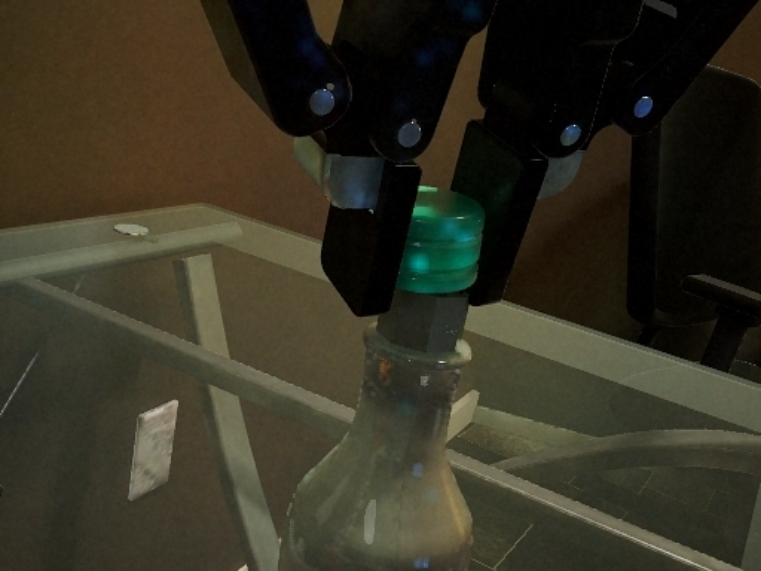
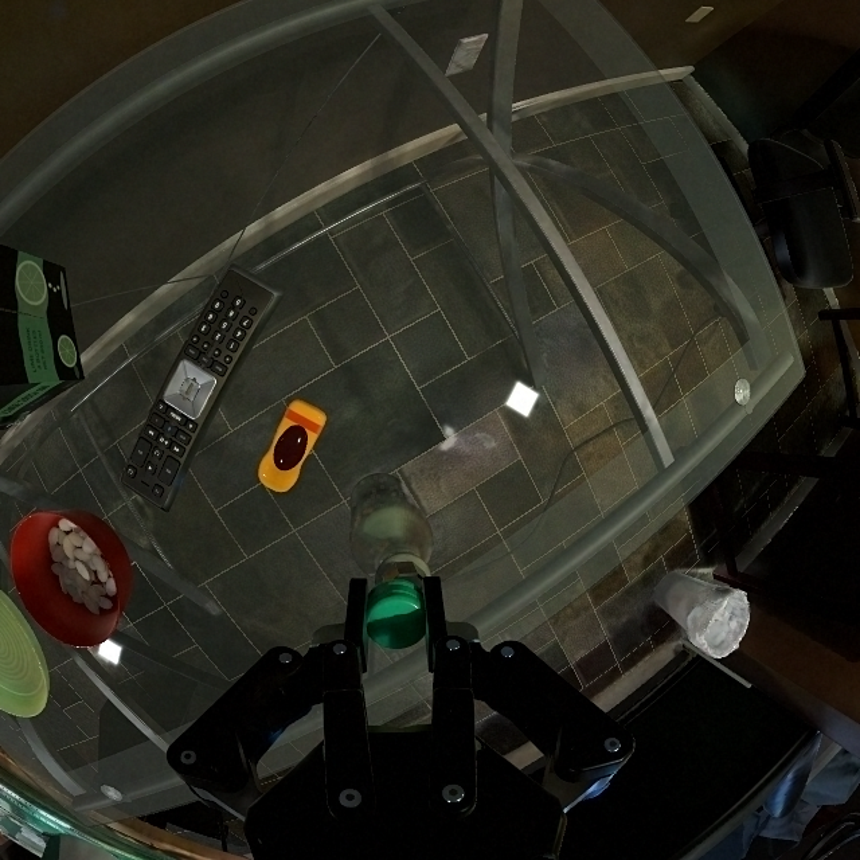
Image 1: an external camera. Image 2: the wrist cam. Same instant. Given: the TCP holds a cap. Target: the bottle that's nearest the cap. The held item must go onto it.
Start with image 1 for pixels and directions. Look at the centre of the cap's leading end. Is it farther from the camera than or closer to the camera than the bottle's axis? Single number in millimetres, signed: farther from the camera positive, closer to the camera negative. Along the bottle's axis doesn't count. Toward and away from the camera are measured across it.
-6.0

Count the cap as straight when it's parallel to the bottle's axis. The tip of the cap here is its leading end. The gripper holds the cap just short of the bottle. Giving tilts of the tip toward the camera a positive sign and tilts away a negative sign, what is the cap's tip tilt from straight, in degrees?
-5°

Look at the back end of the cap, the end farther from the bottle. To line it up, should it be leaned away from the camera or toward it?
Away
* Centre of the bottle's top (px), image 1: x=429, y=282
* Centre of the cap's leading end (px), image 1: x=419, y=272
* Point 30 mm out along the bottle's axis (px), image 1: x=456, y=156
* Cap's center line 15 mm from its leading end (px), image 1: x=427, y=208
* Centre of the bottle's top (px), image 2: x=408, y=593
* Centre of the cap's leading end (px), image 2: x=396, y=604
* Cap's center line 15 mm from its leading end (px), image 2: x=396, y=622
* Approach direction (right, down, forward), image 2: [-0.19, -0.09, 0.98]
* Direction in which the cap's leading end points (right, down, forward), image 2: [-0.09, -0.12, 0.99]
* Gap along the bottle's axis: 3.6 mm
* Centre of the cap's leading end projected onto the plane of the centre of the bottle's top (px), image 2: x=395, y=600
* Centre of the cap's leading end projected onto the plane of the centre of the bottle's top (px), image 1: x=415, y=287
